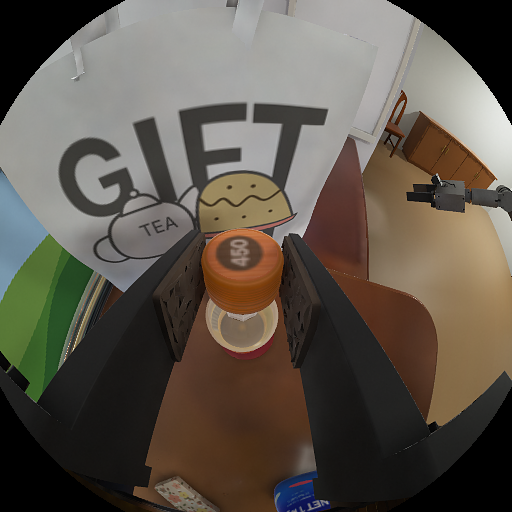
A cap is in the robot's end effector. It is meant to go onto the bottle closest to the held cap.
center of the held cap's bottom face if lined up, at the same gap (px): (240,272)
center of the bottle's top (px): (241,296)
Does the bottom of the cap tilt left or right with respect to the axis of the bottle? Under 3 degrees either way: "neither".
neither
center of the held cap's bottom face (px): (242,282)
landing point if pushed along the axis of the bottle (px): (242,304)
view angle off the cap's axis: 36 degrees
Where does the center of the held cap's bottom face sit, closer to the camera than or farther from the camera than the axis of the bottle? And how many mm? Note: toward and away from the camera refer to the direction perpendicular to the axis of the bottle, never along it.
closer, 5.0 mm
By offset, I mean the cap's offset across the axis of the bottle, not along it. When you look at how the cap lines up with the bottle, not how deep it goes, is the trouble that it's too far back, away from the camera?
No
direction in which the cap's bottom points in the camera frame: [-0.05, 0.69, 0.72]
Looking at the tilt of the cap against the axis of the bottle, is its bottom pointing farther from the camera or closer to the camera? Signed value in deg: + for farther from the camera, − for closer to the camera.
-16
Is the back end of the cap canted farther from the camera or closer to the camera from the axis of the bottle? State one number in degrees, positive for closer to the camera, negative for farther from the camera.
-16
